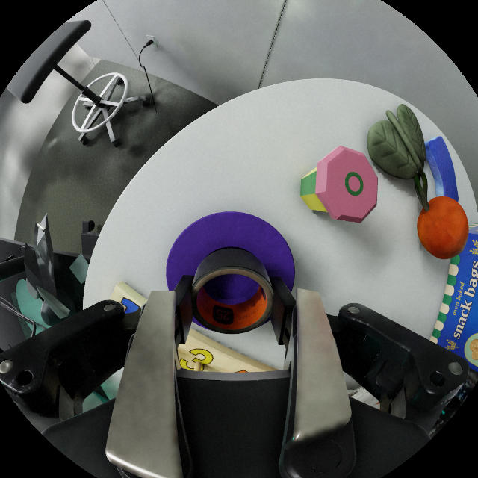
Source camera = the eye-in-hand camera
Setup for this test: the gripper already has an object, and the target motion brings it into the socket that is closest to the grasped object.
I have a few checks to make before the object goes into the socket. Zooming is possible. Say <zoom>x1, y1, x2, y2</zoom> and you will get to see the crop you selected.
<zoom>170, 210, 300, 340</zoom>
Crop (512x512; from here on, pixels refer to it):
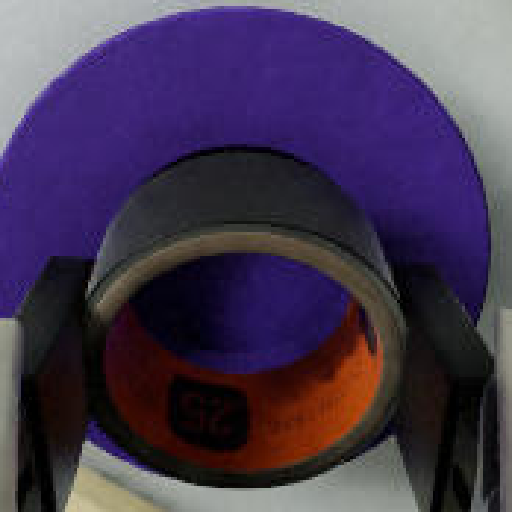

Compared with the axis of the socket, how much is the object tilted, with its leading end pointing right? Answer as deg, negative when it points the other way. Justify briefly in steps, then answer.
Leading end at (240, 281)
20 mm back along its center line: (240, 350)
If it were straight, that would be at (243, 332)
The difference has a component of 4.3 px left
At about 7.16 px/mm, that's 4.3 / 7.16 = 0.6 mm
Its rear end leans asin(0.6 / 20) = 2° that way, so its leading end points right
So: 2

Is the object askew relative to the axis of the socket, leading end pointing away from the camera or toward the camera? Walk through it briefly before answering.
If it were straight, the object would be seen about 21° from end-on
It's seen about 29° from end-on
Its rear end leans 29 - 21 = 8° away from the camera, so its leading end points toward the camera
So: Toward

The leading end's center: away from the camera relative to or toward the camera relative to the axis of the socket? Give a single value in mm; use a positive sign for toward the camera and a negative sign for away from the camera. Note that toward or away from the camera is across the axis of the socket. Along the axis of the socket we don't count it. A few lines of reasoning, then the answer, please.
Leading end at (240, 281), socket at (238, 274)
Gap along the axis ≈ 9.9 mm
Pushed straight in, it lands at (238, 261)
Its miss has a component of 12.6 px toward the camera
Scale that way ≈ 5.28 px/mm
Offset = 12.6 / 5.28 = 2.4 mm
So: 2.4
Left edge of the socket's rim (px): (105, 279)
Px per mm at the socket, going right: 5.6
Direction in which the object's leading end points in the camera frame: [-0.04, -0.29, 0.96]
